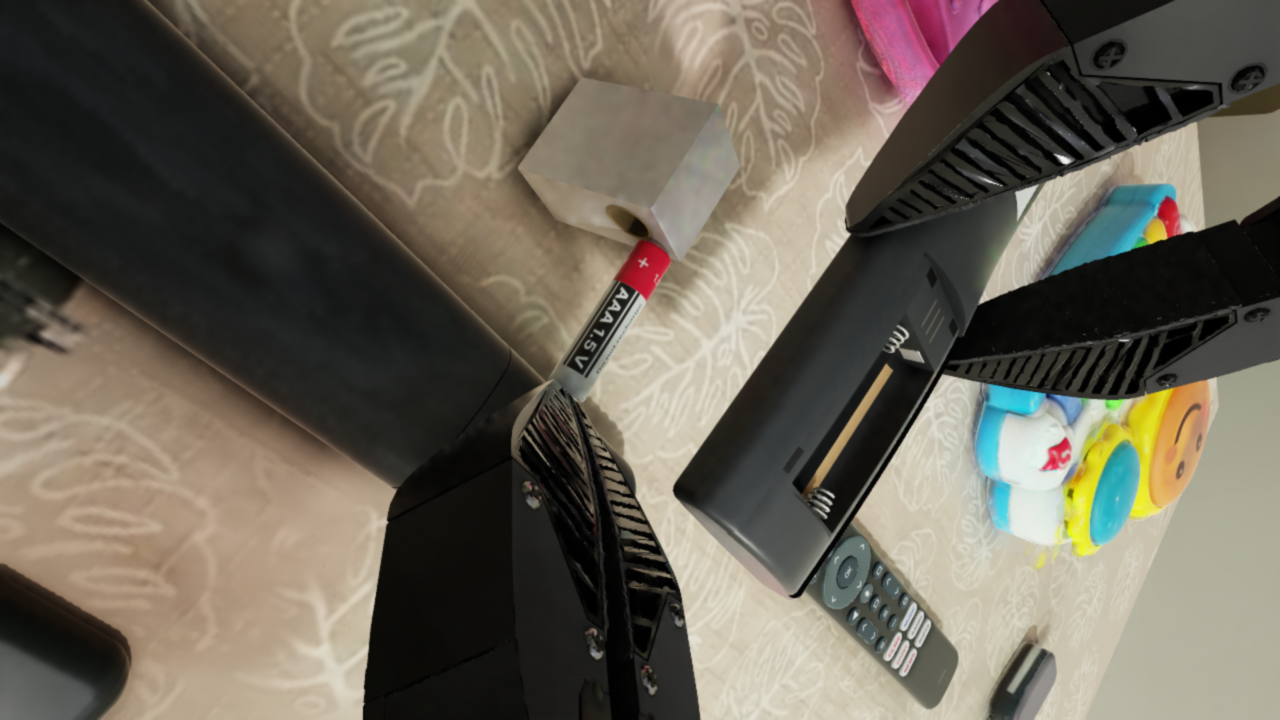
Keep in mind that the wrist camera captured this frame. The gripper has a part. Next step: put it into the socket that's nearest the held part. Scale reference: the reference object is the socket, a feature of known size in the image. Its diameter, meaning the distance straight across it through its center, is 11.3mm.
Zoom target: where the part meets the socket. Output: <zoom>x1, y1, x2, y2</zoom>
<zoom>570, 170, 760, 360</zoom>
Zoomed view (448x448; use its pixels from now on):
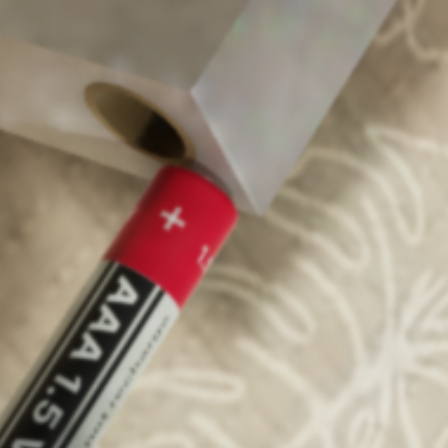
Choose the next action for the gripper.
Shift the part 9.3 mm to the left and 3.0 mm nearer to the camera. Then slide it straight in.
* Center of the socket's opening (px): (140, 125)
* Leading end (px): (205, 184)
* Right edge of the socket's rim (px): (184, 154)
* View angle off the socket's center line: 68 deg
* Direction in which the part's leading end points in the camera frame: [0.51, -0.83, 0.22]
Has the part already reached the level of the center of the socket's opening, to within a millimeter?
Yes
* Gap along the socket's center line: 0.3 mm
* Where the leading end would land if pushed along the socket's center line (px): (206, 181)
